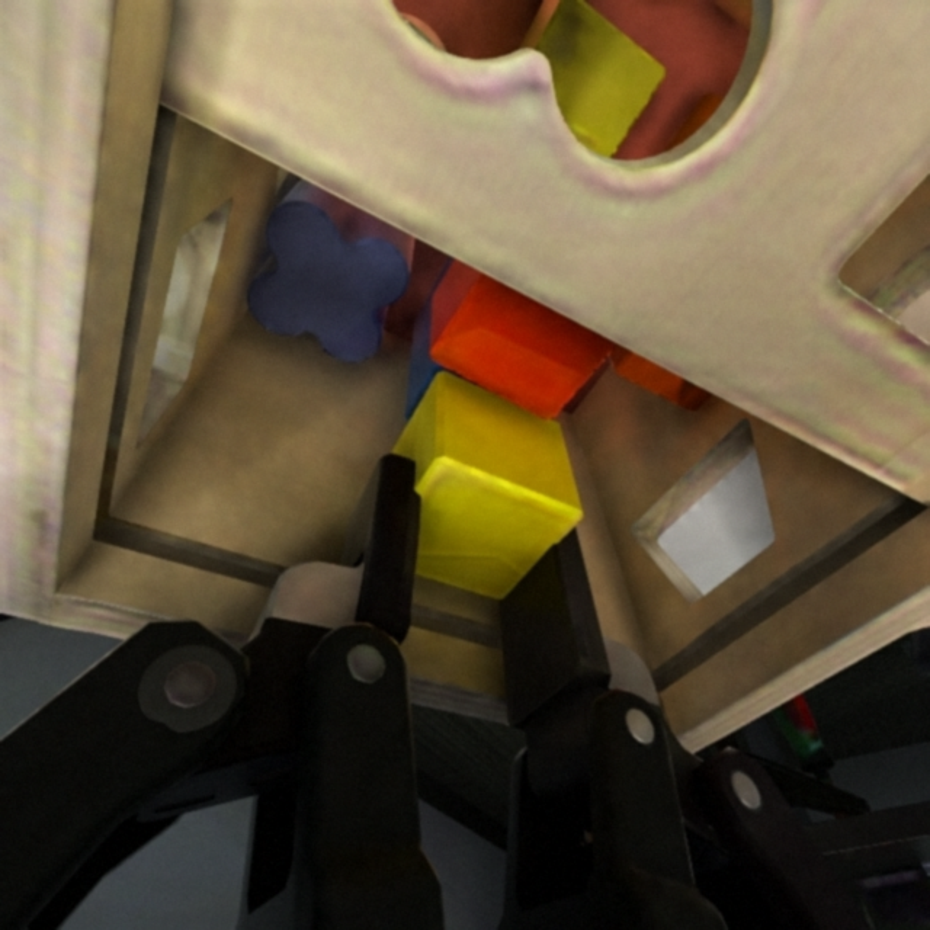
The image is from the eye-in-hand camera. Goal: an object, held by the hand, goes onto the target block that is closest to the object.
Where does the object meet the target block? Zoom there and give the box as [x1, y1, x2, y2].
[360, 260, 690, 590]
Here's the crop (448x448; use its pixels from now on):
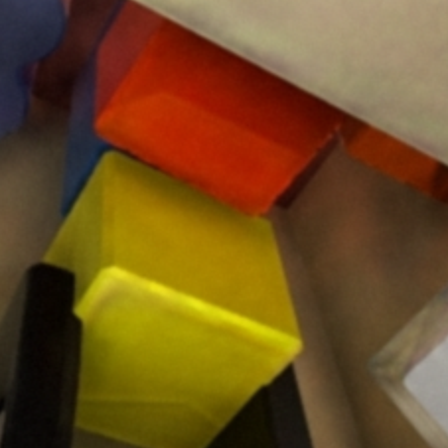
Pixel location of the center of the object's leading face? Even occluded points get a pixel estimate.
(148, 251)
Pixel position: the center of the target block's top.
(160, 192)
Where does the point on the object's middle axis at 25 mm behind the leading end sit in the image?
(153, 364)
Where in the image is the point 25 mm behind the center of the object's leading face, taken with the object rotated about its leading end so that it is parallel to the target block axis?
(155, 360)
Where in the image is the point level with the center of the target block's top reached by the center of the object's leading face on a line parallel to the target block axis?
(144, 182)
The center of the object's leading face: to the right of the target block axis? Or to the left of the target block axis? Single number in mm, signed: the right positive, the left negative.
-2.9
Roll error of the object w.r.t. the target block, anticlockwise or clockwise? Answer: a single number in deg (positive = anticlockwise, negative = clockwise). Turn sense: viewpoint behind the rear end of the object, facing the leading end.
+1
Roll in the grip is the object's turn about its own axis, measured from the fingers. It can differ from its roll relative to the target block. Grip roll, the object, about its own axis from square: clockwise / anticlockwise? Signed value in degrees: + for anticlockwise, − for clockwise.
0
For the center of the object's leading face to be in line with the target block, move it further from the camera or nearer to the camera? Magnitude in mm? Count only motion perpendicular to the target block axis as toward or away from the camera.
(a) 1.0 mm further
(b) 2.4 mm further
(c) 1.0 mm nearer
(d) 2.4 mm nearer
b
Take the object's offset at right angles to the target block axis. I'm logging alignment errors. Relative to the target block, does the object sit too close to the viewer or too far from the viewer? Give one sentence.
It sits too close to the viewer.
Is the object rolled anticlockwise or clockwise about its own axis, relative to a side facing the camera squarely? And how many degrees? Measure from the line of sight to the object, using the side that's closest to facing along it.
clockwise, 31°
